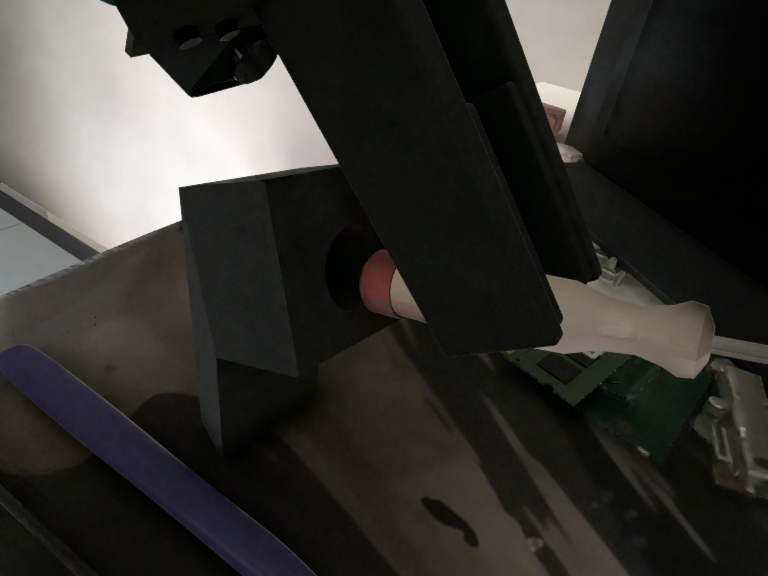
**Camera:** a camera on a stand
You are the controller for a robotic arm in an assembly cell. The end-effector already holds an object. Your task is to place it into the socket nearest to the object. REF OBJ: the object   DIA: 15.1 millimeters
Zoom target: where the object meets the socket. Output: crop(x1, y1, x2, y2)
crop(240, 90, 580, 430)
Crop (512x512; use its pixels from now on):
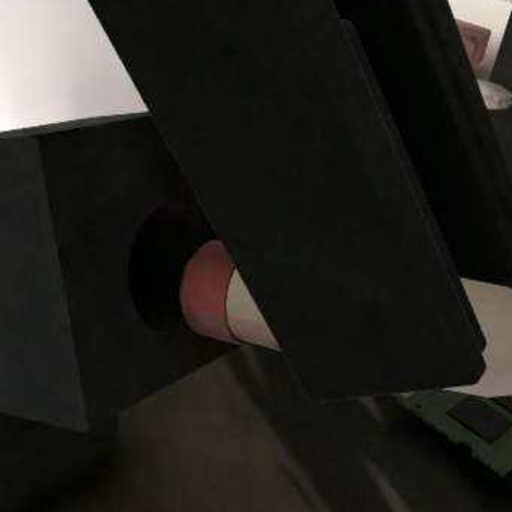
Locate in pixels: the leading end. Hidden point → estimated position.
(203, 286)
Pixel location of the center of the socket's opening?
(174, 270)
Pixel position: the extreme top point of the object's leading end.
(210, 238)
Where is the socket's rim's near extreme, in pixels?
(128, 266)
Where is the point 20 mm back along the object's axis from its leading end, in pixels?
(317, 307)
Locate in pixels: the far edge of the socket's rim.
(214, 273)
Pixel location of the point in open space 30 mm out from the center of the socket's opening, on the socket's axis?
(351, 280)
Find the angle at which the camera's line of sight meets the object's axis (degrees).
56
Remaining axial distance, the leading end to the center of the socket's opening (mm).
1 mm
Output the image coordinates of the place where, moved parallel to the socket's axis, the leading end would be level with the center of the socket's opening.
(199, 285)
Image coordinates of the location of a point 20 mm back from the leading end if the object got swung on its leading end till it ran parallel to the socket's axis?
(313, 294)
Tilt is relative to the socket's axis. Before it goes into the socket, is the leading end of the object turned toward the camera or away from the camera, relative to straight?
toward
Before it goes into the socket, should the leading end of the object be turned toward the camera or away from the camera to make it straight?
away
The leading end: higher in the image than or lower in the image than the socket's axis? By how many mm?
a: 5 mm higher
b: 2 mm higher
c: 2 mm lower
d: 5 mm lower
c
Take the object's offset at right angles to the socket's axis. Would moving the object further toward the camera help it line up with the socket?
Yes
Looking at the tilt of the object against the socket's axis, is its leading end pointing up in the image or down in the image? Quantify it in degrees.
5 degrees up
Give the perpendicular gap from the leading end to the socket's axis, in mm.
7
